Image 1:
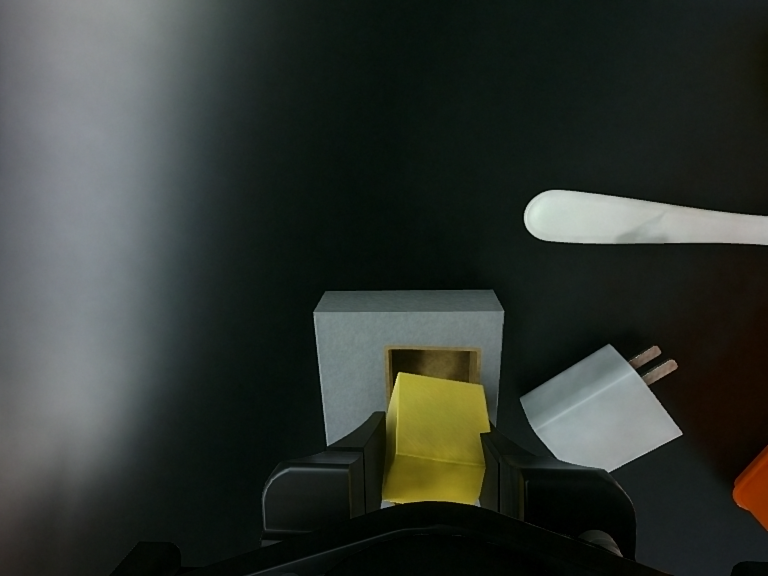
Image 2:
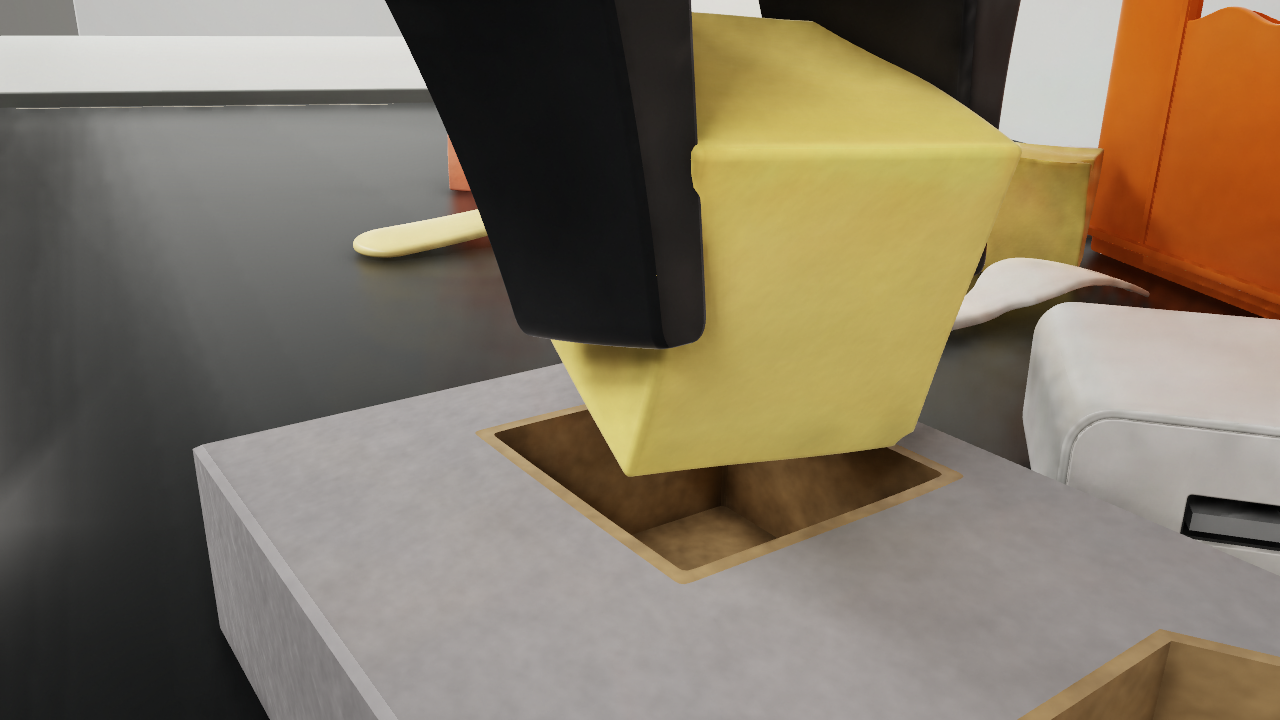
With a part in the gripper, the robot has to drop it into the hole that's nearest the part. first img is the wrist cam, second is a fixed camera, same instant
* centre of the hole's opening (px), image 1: (432,388)
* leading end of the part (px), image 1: (431,404)
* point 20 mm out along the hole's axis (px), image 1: (434,417)
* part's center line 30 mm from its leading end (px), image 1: (434,473)
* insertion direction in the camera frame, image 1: [0.07, -0.35, 0.94]
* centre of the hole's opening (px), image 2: (710,453)
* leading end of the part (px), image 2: (707,364)
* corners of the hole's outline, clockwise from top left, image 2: (491,433), (726,372), (945,474), (685,576)
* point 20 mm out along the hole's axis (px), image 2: (717,293)
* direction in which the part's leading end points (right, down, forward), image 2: [-0.19, 0.80, 0.56]
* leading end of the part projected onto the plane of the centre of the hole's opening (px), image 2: (703,454)
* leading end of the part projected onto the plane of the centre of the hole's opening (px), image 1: (430,388)
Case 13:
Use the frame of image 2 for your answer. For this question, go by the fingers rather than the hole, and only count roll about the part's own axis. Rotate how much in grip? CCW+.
+13°
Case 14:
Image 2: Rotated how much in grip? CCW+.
-13°
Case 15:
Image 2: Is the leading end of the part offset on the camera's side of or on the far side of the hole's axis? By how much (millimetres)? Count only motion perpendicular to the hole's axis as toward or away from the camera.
0 mm
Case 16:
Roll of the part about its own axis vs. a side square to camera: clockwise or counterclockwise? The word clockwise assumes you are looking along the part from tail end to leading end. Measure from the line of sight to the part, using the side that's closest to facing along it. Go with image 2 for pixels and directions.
counterclockwise
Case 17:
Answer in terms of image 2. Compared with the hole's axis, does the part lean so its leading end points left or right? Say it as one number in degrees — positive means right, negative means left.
-11
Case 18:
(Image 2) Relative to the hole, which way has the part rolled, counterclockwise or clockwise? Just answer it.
clockwise
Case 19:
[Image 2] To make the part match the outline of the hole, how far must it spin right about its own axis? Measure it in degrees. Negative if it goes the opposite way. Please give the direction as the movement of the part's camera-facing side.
+12
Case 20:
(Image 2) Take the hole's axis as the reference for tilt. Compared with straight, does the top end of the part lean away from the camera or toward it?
toward
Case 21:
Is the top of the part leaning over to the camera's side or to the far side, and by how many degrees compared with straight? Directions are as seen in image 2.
To the camera's side, 14 degrees.
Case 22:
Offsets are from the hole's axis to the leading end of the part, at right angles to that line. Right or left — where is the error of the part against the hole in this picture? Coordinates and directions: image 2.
Left
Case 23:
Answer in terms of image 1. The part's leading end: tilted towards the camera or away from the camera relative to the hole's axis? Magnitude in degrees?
towards, 18°
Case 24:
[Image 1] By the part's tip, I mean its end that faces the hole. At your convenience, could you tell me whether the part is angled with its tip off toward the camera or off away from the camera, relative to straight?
Toward
